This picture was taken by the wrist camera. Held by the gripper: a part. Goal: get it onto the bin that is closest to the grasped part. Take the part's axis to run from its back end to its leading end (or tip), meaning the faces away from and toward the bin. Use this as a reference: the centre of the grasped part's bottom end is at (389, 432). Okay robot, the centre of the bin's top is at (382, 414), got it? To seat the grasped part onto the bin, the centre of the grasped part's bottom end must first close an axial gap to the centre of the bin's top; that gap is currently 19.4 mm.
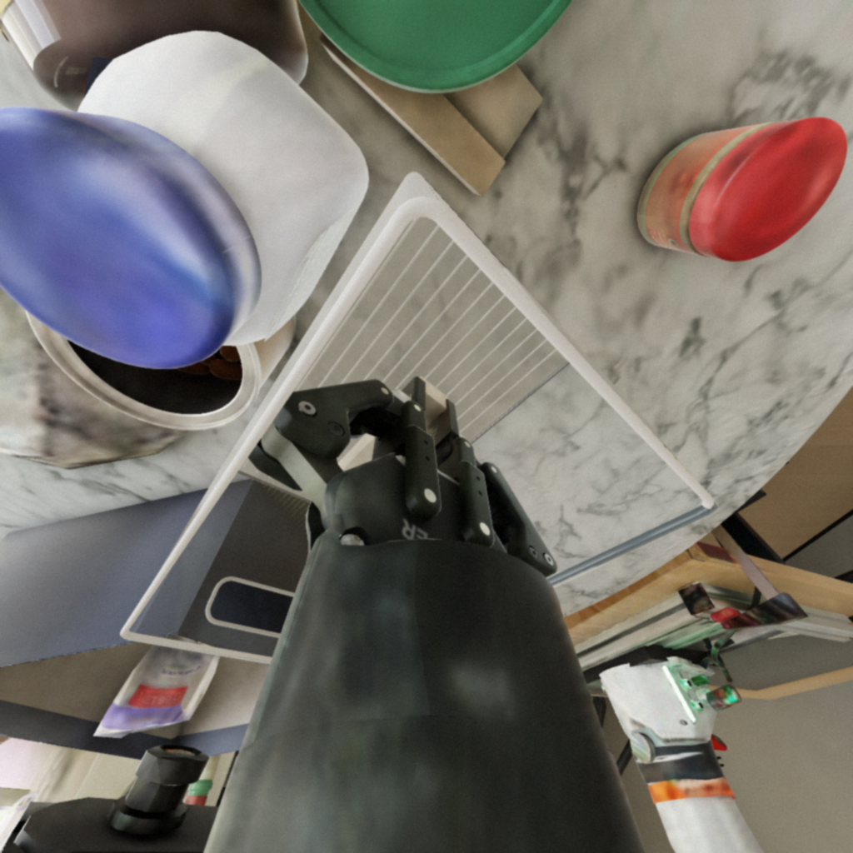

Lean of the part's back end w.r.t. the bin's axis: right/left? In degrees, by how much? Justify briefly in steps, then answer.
Leading end at (389, 432)
10 mm back along its center line: (387, 441)
If it were straight, that would be at (388, 442)
The difference has a component of 0.8 px left
At about 1.51 px/mm, that's 0.8 / 1.51 = 0.5 mm
Its back end leans asin(0.5 / 10) = 3° that way, so its leading end points right
Answer: left, 3 degrees
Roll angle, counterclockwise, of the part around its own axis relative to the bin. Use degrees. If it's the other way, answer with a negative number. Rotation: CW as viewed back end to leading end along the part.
-1
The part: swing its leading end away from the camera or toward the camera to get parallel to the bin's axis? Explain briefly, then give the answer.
If it were straight, the part would be seen about 40° from end-on
It's seen about 36° from end-on
Its back end leans 40 - 36 = 4° toward the camera, so its leading end points away from the camera
Answer: toward
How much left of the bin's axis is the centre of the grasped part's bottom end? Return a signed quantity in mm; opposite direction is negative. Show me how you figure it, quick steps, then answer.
Leading end at (389, 432), bin at (382, 414)
Gap along the axis ≈ 19.4 mm
Pushed straight on, it lands at (390, 415)
Its miss has a component of 7.5 px right
Scale that way ≈ 1.37 px/mm
Offset = 7.5 / 1.37 = 5.5 mm
Answer: -5.5
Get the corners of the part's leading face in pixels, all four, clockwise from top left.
(420, 375), (448, 397), (363, 478), (337, 463)
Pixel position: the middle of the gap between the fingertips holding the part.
(425, 401)
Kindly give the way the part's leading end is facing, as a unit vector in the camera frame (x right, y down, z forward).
[0.00, -0.57, 0.82]
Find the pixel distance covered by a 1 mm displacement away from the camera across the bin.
1.1
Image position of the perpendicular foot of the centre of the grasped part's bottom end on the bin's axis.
(381, 431)
